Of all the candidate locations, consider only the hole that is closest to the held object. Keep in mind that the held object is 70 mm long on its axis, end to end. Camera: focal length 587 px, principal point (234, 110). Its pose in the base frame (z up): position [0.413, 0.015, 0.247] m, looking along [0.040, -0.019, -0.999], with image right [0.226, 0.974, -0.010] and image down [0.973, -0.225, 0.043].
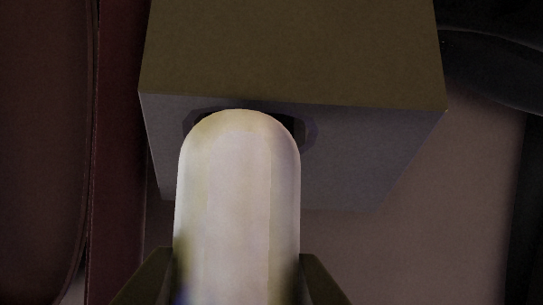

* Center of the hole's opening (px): (249, 133)
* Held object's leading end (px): (241, 113)
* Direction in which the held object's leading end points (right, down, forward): [0.05, -0.96, 0.29]
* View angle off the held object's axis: 73 degrees
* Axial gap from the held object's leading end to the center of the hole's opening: 3 mm
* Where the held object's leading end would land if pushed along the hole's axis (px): (242, 99)
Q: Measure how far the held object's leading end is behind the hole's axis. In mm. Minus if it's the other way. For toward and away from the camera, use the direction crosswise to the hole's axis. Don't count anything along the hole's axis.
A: -15
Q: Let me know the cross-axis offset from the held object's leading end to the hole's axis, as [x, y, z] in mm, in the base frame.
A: [8.1, -0.2, -12.4]
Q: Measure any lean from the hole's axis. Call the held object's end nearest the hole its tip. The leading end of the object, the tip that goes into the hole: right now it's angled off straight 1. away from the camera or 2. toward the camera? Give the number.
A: 2
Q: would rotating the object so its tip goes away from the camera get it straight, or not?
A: yes
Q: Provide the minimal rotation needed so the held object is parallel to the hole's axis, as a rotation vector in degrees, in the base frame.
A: [-3, -12, -1]
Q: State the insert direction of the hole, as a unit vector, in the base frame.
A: [-0.81, 0.24, -0.53]
